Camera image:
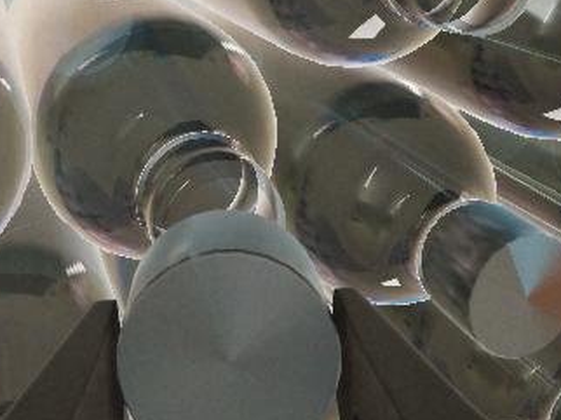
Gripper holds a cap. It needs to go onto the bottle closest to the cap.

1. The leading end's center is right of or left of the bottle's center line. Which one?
left
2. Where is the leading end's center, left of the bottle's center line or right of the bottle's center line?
left
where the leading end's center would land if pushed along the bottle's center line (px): [177, 222]
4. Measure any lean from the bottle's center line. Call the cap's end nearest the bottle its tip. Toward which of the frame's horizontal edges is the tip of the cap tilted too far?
Toward the bottom edge
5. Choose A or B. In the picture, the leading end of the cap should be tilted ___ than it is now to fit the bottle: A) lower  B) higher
B
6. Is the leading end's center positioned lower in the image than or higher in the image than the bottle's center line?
higher
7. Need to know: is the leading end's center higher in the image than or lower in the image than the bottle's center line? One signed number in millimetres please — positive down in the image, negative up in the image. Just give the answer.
-2.7
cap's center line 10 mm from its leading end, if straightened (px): [248, 343]
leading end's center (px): [225, 304]
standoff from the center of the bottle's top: 29.2 mm
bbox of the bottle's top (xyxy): [159, 165, 285, 291]
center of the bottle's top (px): [224, 229]
